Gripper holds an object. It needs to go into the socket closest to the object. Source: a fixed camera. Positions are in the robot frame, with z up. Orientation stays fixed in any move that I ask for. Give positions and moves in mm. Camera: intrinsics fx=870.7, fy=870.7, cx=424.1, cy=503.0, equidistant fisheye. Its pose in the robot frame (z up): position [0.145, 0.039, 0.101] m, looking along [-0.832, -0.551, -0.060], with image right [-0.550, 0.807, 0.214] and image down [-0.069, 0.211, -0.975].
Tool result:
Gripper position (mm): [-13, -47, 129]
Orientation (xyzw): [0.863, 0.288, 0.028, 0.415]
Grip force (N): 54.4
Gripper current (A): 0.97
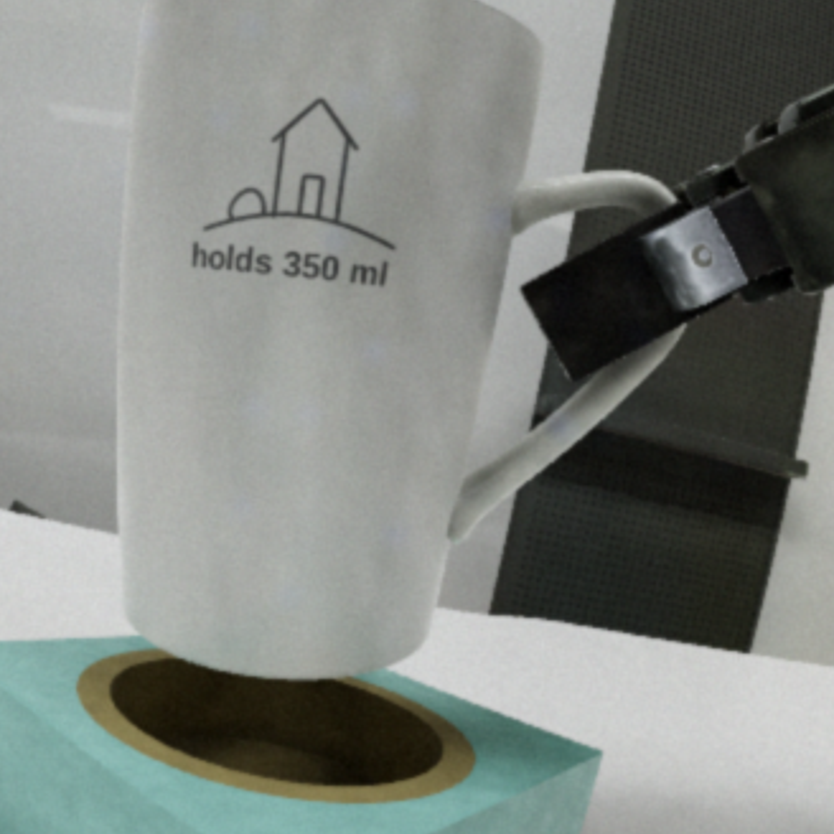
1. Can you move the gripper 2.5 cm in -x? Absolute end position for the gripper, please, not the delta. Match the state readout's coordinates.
[-38, -47, 129]
